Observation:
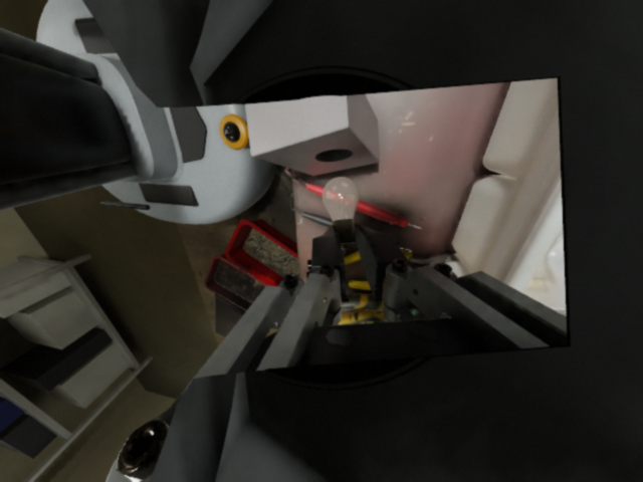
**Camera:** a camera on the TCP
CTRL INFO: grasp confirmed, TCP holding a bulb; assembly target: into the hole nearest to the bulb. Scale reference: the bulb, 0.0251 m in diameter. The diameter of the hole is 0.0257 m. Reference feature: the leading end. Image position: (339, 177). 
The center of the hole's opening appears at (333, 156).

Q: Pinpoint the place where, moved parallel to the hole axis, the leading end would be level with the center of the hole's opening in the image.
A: (337, 155)
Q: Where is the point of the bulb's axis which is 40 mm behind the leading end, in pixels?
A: (344, 236)
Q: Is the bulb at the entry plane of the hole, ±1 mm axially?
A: no
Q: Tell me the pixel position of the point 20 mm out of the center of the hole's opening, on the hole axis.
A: (336, 186)
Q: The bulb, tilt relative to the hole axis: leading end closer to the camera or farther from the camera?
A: farther
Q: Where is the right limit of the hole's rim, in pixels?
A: (353, 153)
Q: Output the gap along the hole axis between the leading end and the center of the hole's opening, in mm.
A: 15.0 mm
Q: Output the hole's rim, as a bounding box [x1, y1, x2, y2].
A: [315, 149, 353, 161]
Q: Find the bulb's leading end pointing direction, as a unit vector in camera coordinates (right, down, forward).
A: [-0.09, -1.00, 0.03]
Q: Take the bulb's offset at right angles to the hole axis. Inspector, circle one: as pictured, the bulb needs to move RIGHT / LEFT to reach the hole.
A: Left
